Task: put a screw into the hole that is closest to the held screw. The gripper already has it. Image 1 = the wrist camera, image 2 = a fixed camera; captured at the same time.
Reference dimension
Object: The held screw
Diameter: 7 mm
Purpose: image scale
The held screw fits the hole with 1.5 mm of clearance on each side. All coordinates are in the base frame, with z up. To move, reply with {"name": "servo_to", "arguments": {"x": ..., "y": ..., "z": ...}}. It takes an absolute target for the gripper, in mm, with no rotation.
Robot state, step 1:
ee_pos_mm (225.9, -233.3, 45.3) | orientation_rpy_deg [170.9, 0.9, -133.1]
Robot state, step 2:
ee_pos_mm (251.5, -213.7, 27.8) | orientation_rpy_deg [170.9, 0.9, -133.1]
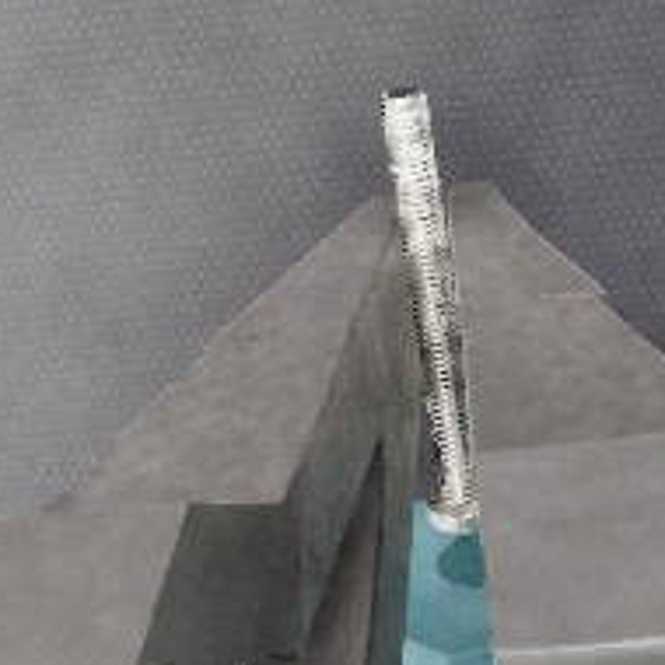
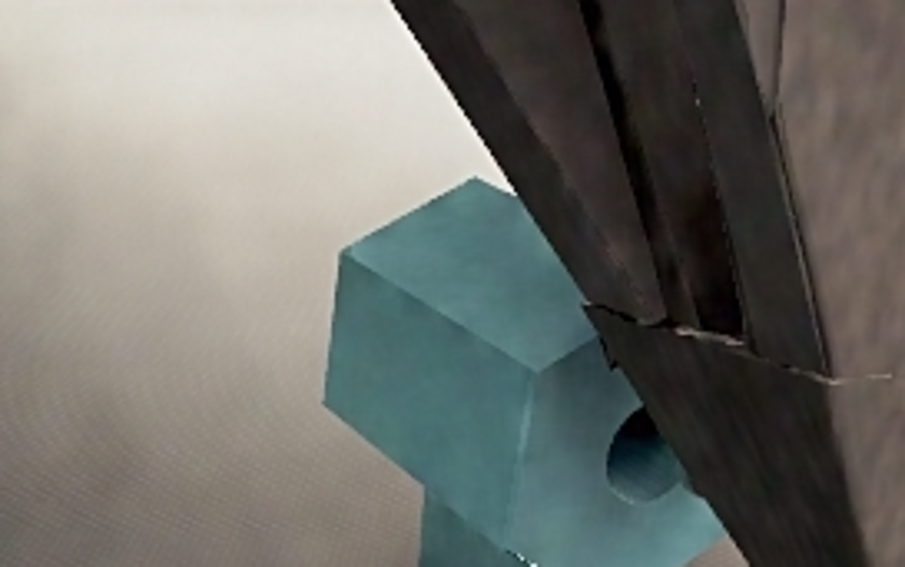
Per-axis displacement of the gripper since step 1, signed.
(25.6, 19.6, -17.5)

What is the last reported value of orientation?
[170.9, 0.9, -133.1]
